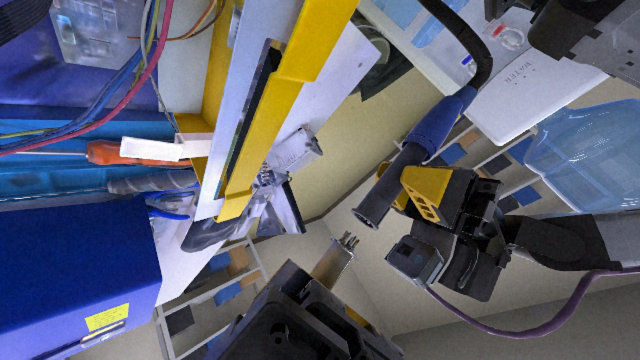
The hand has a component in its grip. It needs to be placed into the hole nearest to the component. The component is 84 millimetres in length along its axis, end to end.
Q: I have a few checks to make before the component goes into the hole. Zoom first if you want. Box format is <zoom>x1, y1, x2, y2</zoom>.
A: <zoom>290, 200, 390, 300</zoom>
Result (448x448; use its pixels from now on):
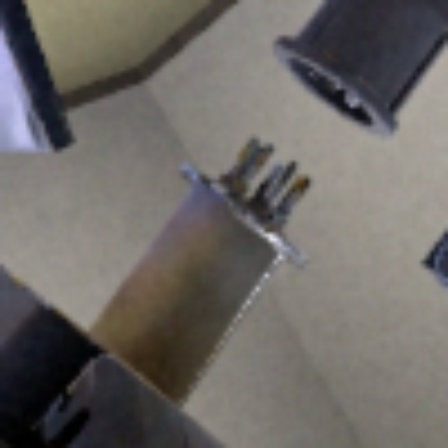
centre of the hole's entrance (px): (329, 91)
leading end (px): (282, 158)
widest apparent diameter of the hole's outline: 107 px
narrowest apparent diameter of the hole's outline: 20 px
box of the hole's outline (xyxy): [288, 58, 373, 125]
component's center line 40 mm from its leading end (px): (154, 339)
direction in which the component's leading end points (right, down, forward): [0.62, -0.74, 0.27]
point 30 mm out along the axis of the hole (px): (240, 208)
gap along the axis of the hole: 18 mm
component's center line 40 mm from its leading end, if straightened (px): (149, 333)
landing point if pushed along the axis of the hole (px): (339, 84)

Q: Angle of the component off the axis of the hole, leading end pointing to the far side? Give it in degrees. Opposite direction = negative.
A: 3.0

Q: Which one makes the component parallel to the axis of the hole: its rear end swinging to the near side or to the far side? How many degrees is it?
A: far side, 3.0°

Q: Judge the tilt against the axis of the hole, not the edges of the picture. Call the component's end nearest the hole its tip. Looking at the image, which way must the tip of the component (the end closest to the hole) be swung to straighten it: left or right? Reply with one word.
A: right

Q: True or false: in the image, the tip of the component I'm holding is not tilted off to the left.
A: False

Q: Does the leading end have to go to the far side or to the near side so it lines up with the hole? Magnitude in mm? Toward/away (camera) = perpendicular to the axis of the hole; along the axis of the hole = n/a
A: Can't tell exactly from this view: somewhere between 5 mm to the near side and 16 mm to the far side. A closer look or another angle would help.
